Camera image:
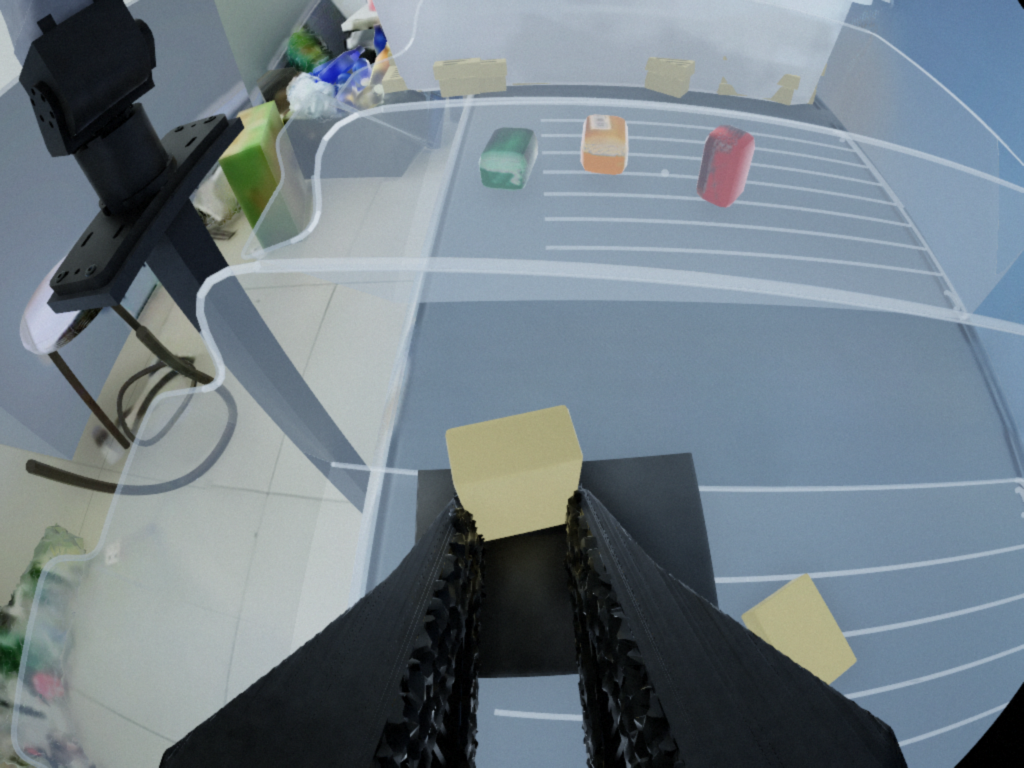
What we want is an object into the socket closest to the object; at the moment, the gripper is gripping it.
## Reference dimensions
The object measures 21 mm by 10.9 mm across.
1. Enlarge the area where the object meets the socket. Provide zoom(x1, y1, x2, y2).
zoom(420, 390, 640, 610)
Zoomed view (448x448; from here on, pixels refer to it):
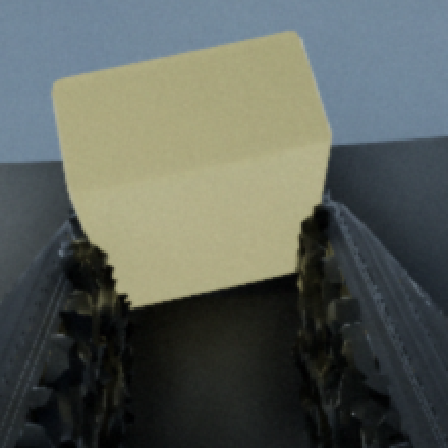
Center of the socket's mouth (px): [210, 242]
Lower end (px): [203, 245]
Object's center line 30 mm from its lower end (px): [188, 119]
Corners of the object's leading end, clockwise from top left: [97, 219], [286, 179], [312, 270], [115, 314]
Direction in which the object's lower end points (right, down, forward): [0.05, 0.56, 0.83]
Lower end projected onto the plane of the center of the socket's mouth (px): [205, 259]
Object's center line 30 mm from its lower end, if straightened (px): [183, 125]
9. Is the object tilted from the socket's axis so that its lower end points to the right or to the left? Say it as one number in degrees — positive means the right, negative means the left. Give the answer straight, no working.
-1
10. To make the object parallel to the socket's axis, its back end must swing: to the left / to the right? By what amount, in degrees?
Left, 1°
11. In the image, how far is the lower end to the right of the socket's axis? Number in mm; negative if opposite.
-1
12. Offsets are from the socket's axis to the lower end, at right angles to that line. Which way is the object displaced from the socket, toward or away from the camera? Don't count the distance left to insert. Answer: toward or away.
toward
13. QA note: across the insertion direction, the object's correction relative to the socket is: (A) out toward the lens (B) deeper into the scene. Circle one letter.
B
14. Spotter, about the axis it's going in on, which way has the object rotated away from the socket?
Counterclockwise
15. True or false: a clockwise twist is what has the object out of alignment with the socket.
False
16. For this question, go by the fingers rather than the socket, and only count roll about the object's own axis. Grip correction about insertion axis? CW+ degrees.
+11°
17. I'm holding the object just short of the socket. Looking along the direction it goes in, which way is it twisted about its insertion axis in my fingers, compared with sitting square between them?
Counterclockwise
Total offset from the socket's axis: 2 mm
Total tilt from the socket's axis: 1°
